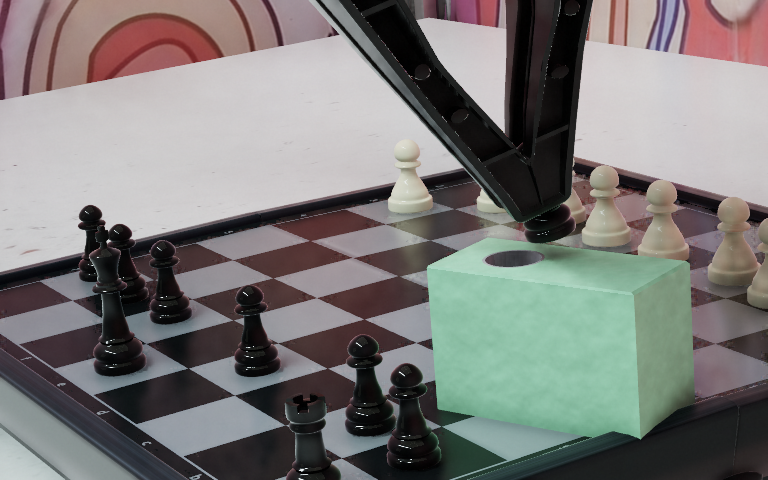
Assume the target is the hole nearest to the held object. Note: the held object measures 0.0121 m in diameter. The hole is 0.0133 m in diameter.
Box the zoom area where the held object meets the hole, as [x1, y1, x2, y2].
[450, 190, 690, 430]
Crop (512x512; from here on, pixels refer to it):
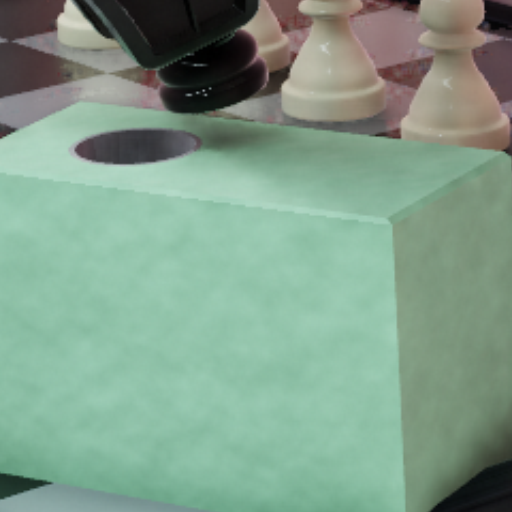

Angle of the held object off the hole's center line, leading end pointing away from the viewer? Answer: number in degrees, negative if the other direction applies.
4

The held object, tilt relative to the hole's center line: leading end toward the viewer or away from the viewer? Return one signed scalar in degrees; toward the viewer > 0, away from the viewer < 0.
-4

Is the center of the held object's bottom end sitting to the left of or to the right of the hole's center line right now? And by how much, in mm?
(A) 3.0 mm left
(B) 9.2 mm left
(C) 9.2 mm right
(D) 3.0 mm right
C

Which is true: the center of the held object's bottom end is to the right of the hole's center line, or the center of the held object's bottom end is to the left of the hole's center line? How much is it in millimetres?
right, 9.2 mm

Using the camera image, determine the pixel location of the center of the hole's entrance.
x=135, y=146

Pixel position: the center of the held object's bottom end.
x=216, y=92

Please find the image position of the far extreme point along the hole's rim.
x=134, y=129

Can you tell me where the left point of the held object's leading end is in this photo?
x=162, y=106

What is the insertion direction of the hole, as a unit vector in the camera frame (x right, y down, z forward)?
[0.08, 0.96, 0.27]

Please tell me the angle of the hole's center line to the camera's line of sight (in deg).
74°

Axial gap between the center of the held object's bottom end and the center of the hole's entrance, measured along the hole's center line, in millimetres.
5.6 mm

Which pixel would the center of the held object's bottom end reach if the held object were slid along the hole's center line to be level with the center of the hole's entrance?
x=219, y=141
